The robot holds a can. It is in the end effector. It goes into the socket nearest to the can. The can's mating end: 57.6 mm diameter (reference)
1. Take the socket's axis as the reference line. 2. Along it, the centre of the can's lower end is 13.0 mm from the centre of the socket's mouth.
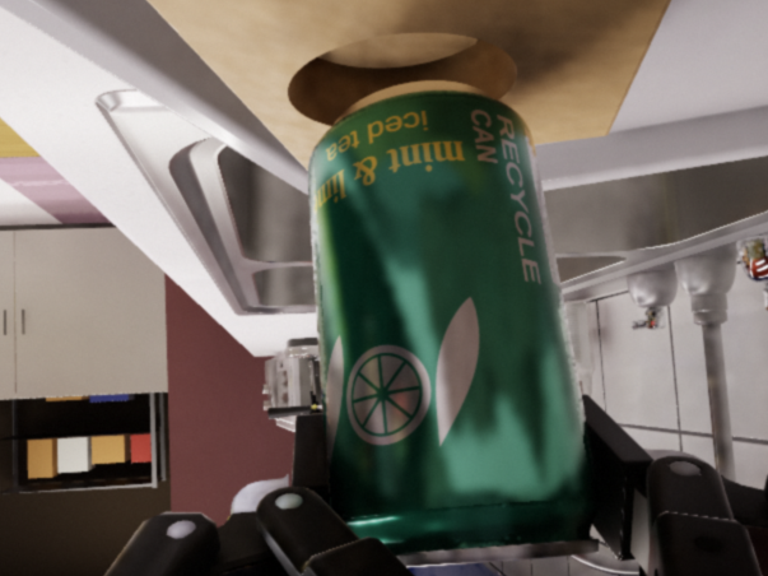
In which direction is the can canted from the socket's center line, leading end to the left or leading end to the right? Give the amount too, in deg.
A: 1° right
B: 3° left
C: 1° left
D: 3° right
B
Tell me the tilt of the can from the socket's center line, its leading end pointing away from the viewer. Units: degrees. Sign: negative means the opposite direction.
14
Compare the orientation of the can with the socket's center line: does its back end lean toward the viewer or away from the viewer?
toward
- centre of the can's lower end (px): [414, 137]
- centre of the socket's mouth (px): [400, 90]
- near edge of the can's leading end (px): [411, 79]
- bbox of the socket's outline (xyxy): [287, 32, 516, 131]
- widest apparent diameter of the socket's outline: 230 px
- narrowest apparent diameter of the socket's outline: 96 px
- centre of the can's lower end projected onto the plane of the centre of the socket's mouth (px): [412, 89]
